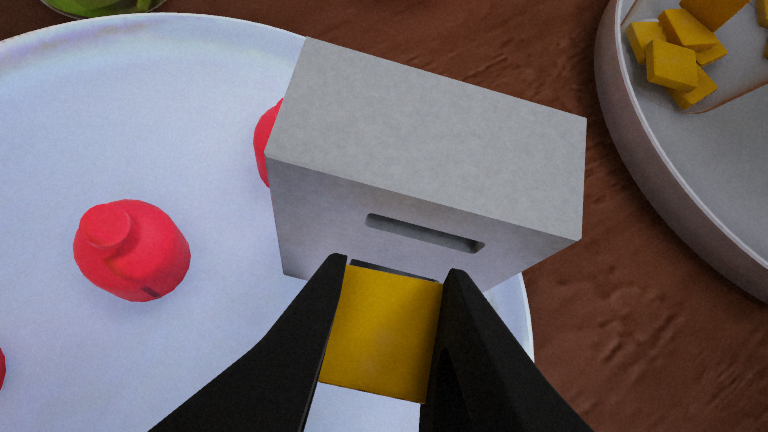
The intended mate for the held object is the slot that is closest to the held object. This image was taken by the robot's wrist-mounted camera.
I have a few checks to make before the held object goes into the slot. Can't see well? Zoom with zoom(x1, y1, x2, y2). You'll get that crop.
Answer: zoom(300, 140, 560, 400)
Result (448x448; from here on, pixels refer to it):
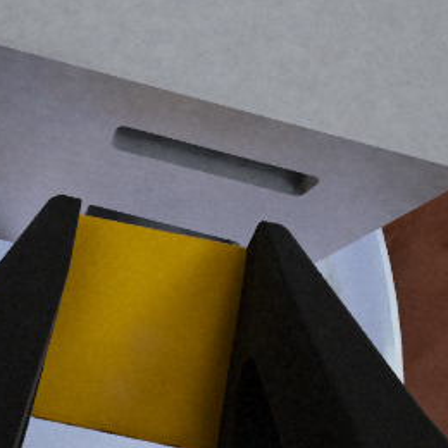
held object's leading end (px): x=161, y=233
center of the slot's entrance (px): x=213, y=162
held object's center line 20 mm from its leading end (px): x=127, y=409
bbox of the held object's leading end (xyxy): [66, 209, 259, 256]
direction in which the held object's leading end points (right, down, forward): [0.19, -0.93, 0.32]
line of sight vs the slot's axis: 68.6°
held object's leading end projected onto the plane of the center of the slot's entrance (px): x=177, y=154

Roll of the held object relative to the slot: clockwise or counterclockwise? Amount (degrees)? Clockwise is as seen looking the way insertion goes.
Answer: counterclockwise, 7.0°

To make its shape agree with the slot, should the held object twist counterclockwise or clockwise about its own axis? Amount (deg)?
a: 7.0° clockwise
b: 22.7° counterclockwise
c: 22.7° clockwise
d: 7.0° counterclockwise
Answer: a

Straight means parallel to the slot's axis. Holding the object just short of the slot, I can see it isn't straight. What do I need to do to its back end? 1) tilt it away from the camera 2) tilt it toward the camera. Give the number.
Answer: 2

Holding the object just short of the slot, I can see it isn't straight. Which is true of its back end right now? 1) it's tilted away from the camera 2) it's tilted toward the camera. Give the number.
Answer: 1

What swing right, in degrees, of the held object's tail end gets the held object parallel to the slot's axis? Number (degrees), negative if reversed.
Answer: -0.8

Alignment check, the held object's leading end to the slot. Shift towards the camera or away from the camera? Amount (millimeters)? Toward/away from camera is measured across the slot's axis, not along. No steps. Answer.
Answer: 0 mm

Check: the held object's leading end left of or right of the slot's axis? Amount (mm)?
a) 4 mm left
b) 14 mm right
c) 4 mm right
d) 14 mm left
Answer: a

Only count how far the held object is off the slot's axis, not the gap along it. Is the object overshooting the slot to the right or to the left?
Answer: left

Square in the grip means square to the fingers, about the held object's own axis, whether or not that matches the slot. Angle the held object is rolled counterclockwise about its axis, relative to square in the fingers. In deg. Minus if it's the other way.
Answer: 6.6
